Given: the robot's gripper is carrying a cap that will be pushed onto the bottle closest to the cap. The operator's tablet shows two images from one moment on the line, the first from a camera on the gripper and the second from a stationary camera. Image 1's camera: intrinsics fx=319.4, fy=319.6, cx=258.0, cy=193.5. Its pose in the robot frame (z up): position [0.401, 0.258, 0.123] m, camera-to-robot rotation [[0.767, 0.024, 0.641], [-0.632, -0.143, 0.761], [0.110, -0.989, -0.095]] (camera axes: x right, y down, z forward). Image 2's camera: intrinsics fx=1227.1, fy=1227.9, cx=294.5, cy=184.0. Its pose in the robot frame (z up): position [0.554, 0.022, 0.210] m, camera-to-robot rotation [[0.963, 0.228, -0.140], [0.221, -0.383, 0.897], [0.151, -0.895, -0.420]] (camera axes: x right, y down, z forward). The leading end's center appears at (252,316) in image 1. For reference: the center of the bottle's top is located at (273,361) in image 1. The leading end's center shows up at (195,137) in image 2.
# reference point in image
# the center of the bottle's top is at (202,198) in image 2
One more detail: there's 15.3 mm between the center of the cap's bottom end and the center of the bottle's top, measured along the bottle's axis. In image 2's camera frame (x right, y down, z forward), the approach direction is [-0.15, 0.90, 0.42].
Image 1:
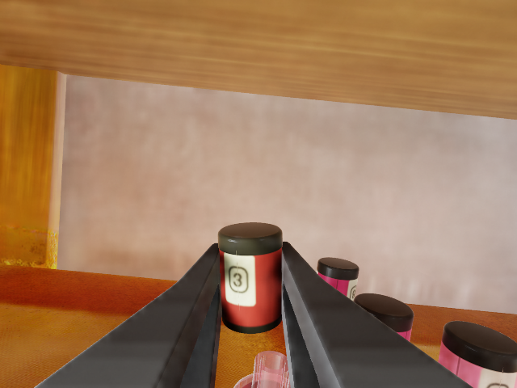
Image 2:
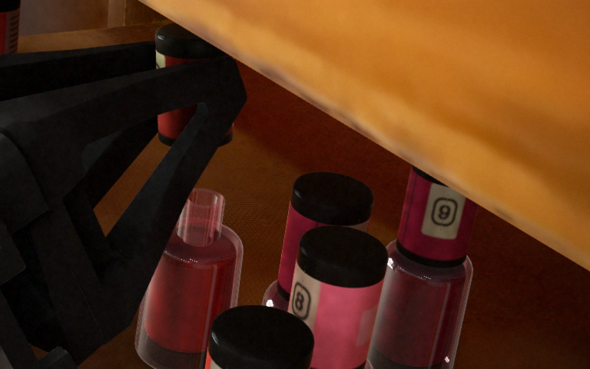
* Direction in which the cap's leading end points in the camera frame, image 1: [0.02, 0.99, 0.16]
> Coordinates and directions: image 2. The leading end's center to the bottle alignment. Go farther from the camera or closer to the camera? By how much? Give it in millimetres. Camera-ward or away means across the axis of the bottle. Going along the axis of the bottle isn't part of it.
Closer, 8.1 mm
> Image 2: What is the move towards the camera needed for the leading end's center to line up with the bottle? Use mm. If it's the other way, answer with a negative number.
8.1
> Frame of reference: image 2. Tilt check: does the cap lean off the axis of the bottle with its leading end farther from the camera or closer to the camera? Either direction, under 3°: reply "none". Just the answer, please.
Closer
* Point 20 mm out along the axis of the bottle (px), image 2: (211,135)
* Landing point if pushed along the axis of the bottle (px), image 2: (189,184)
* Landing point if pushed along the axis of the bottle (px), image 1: (247,356)
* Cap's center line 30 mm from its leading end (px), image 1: (250,234)
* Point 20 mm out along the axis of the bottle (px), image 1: (279,307)
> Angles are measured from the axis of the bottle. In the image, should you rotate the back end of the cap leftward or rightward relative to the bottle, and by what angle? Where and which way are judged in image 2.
Rightward, 7°
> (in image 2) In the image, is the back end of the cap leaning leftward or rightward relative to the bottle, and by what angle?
Leftward, 7°
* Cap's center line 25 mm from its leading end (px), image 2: (195,53)
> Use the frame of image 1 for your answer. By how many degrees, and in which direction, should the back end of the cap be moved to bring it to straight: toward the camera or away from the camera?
4°, away from the camera
